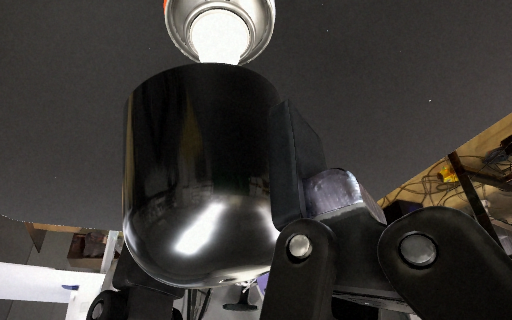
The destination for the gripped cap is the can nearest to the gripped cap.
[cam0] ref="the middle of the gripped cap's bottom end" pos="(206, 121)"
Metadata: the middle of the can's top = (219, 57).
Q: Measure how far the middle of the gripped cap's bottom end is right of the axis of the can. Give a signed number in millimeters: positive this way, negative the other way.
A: -3.8
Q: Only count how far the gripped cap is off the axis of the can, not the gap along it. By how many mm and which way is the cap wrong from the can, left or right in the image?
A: 3.8 mm left
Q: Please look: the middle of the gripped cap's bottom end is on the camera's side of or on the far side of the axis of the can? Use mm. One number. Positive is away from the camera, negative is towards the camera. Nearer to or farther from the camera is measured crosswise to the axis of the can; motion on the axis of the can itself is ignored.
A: -4.6
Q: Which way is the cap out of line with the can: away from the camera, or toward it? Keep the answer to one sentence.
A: It is out of line toward the camera.
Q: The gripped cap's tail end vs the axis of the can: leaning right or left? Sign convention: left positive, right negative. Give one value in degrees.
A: -9
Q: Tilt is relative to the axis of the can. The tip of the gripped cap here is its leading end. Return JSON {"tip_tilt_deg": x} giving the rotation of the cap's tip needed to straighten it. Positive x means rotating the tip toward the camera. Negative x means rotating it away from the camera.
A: {"tip_tilt_deg": -4}
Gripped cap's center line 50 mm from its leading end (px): (226, 271)
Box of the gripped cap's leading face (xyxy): [121, 61, 281, 160]
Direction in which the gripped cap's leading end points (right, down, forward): [-0.18, -0.86, 0.48]
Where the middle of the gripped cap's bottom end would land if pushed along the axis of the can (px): (210, 47)
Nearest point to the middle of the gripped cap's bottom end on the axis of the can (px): (216, 130)
